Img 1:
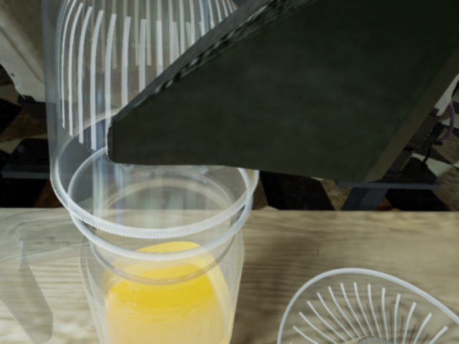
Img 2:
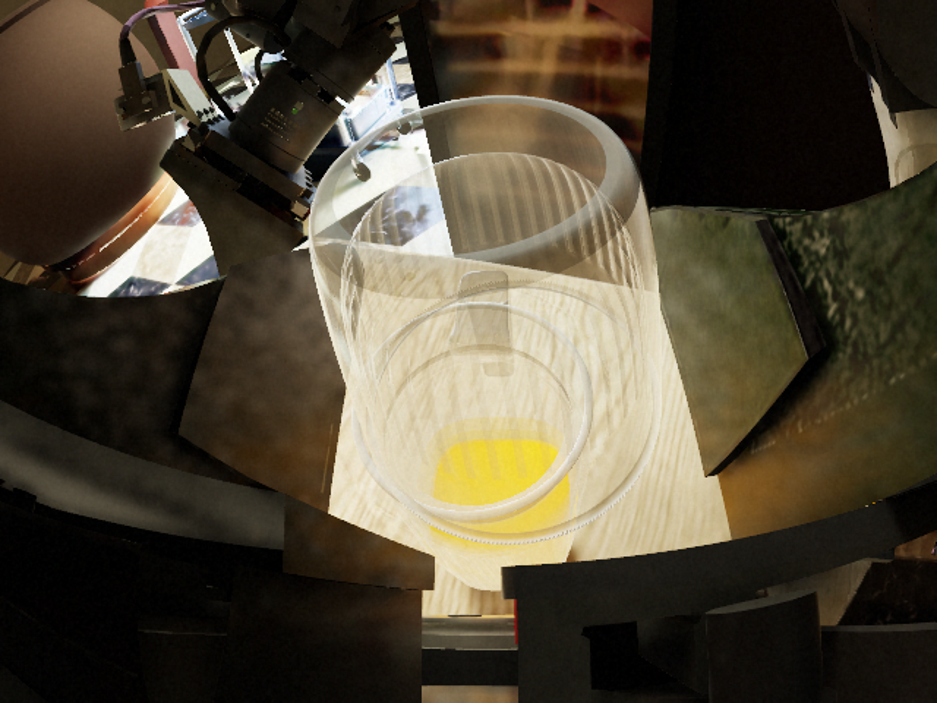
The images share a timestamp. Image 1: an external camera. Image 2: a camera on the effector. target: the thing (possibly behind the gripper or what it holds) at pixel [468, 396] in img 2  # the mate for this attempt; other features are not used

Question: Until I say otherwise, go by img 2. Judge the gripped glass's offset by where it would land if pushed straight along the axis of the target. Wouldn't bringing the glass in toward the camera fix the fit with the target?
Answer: No
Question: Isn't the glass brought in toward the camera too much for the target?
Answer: Yes
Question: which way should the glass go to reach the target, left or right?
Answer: left
